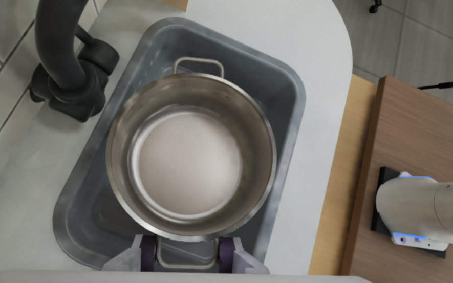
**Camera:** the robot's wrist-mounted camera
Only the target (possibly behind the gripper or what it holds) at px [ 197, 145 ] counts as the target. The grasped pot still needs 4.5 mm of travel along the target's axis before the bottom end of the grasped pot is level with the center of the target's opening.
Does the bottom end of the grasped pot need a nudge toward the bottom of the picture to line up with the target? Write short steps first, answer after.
Bottom at (189,161), target at (197,145)
Gap along the axis ≈ 4.5 mm
Pushed straight in, it lands at (189,162)
Its miss has a component of 16.7 px toward the bottom of the picture
Scale that way ≈ 1.08 px/mm
Offset = 16.7 / 1.08 = 15.5 mm
So: No
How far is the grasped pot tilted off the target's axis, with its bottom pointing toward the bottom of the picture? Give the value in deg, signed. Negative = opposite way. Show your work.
Bottom at (189,161)
50 mm back along its center line: (193,150)
If it were straight, that would be at (199,154)
The difference has a component of 3.4 px toward the top of the picture
At about 1.37 px/mm, that's 3.4 / 1.37 = 2.5 mm
Its upper end leans asin(2.5 / 50) = 3° that way, so its bottom points toward the bottom of the picture
So: +3
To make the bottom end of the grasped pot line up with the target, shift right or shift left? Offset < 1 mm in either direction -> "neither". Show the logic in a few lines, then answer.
Bottom at (189,161), target at (197,145)
Gap along the axis ≈ 4.5 mm
Pushed straight in, it lands at (189,162)
Its miss has a component of 8.3 px left
Scale that way ≈ 1.08 px/mm
Offset = 8.3 / 1.08 = 7.7 mm
So: Right
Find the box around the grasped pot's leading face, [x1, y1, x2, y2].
[130, 107, 245, 222]
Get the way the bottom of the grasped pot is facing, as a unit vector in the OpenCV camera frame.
[-0.12, 0.31, 0.94]
